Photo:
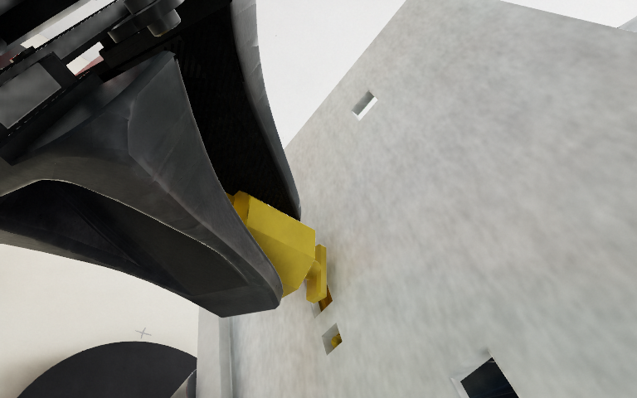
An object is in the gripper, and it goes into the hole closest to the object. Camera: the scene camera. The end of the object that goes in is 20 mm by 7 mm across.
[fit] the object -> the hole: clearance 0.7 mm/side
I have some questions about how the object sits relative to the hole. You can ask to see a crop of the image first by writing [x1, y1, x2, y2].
[240, 210, 380, 350]
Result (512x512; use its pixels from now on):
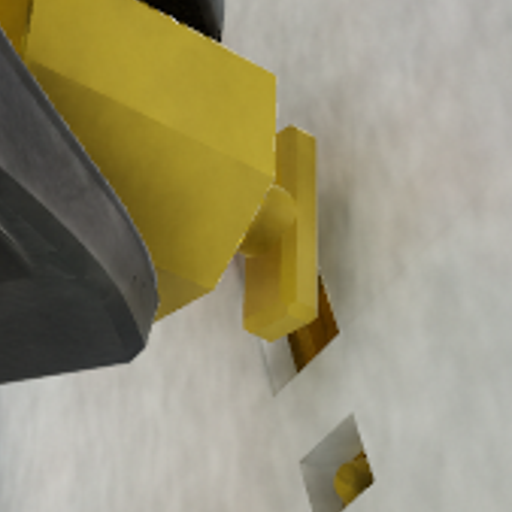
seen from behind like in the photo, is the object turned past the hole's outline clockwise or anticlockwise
clockwise
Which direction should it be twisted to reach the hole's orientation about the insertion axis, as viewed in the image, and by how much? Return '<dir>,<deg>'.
counterclockwise,20.3
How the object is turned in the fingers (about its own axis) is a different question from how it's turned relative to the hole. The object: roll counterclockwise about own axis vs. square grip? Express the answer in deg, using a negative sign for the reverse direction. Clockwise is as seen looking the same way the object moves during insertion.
-0.1
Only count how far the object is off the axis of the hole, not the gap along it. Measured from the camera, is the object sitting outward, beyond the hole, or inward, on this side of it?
Inward
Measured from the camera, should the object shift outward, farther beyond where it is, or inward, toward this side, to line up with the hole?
Outward
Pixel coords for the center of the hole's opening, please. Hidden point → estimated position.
(277, 275)
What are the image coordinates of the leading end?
(299, 237)
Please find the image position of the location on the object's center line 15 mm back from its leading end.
(173, 179)
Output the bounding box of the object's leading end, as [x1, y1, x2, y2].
[272, 133, 324, 349]
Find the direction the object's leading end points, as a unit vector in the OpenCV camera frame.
[0.75, 0.44, 0.50]
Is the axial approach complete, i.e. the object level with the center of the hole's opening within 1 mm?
No
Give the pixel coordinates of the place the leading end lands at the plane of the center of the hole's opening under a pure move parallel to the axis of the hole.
(321, 248)
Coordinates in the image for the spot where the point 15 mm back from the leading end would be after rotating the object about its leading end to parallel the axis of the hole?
(175, 177)
